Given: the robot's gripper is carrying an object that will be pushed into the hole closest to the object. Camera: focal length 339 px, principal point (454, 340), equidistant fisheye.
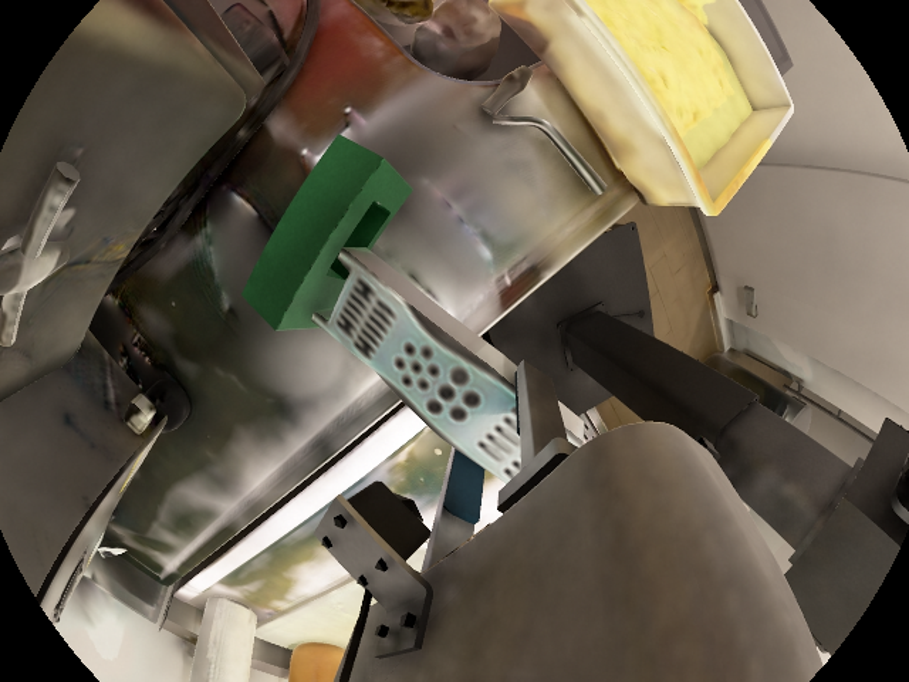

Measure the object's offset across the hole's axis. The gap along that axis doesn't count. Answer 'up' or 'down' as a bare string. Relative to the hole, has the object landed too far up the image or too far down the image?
down

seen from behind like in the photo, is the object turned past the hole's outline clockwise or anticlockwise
anticlockwise

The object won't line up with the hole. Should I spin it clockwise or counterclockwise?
Spin it 15° clockwise.
